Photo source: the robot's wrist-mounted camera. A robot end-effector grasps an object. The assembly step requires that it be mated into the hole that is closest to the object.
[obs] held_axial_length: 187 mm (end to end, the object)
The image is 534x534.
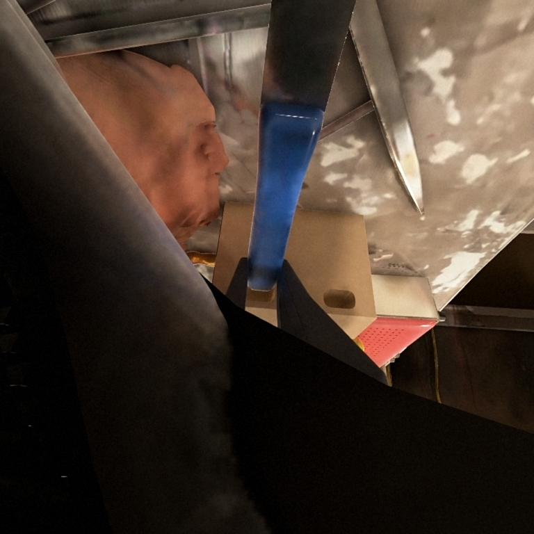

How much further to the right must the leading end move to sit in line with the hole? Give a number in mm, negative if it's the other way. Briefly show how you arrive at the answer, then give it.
Leading end at (260, 286), hole at (258, 291)
Gap along the axis ≈ 10.7 mm
Pushed straight in, it lands at (258, 295)
Its miss has a component of 0.9 px to the right
Scale that way ≈ 1.8 px/mm
Offset = 0.9 / 1.8 = 0.5 mm
Final answer: -0.5

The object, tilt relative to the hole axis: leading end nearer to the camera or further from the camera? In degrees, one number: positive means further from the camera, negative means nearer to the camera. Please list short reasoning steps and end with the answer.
Leading end at (260, 286)
50 mm back along its center line: (271, 229)
If it were straight, that would be at (269, 229)
The difference has a component of 0.3 px further from the camera
At about 2.08 px/mm, that's 0.3 / 2.08 = 0.1 mm
Its back end leans asin(0.1 / 50) = 0° that way
Final answer: 0

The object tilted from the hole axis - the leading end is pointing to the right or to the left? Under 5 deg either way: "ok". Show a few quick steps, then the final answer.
Leading end at (260, 286)
50 mm back along its center line: (271, 229)
If it were straight, that would be at (269, 229)
The difference has a component of 1.4 px to the right
At about 2.58 px/mm, that's 1.4 / 2.58 = 0.5 mm
Its back end leans asin(0.5 / 50) = 1° that way, so its leading end points to the left
Final answer: ok

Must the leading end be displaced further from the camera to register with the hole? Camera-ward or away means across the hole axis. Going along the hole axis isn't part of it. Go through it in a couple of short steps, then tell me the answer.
Leading end at (260, 286), hole at (258, 291)
Gap along the axis ≈ 10.7 mm
Pushed straight in, it lands at (258, 295)
Its miss has a component of 3.1 px nearer to the camera
Scale that way ≈ 1.64 px/mm
Offset = 3.1 / 1.64 = 1.9 mm
Final answer: yes
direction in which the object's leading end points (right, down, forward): [-0.10, 0.49, 0.86]
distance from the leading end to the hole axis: 1.9 mm
